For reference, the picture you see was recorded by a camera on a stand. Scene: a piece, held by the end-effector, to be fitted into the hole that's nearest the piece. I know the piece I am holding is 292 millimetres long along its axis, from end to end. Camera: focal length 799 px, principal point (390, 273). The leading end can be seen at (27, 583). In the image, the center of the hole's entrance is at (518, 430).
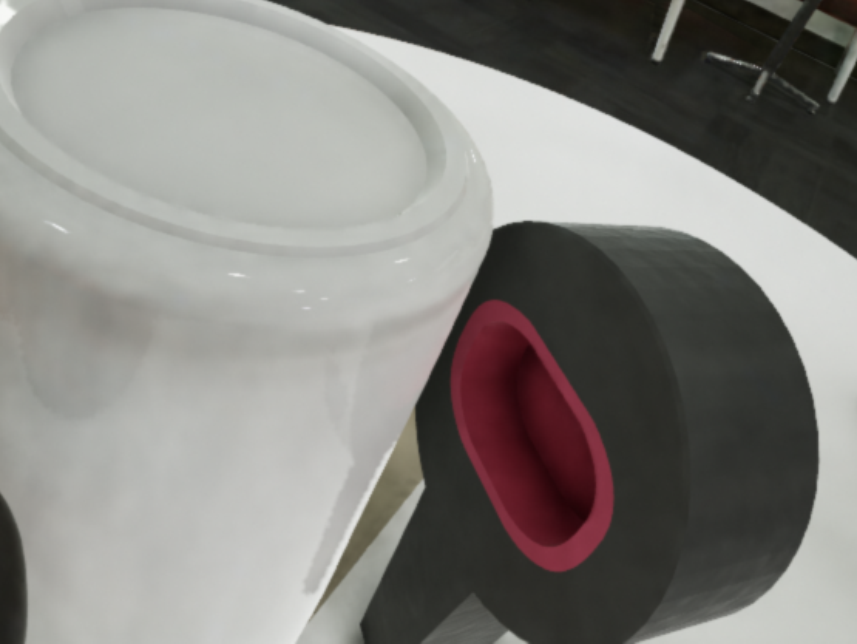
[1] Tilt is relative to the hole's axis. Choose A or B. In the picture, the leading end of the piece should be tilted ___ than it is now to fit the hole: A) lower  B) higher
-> A

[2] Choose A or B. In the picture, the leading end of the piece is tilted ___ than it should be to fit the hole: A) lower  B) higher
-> B

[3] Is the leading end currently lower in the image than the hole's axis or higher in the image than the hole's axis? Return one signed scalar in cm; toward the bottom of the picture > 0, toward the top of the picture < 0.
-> 1.08

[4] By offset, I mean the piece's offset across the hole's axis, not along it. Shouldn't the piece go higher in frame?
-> Yes

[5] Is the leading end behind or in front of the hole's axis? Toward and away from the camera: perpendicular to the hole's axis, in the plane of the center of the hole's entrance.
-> in front

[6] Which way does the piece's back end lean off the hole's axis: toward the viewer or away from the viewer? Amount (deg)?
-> 2.9° away

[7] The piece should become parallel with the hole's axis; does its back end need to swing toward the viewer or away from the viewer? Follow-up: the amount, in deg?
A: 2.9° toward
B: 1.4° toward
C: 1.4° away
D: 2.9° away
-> A
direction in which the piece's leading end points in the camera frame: [0.89, -0.06, 0.45]
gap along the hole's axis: 7.89 cm
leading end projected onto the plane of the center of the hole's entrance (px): (589, 490)
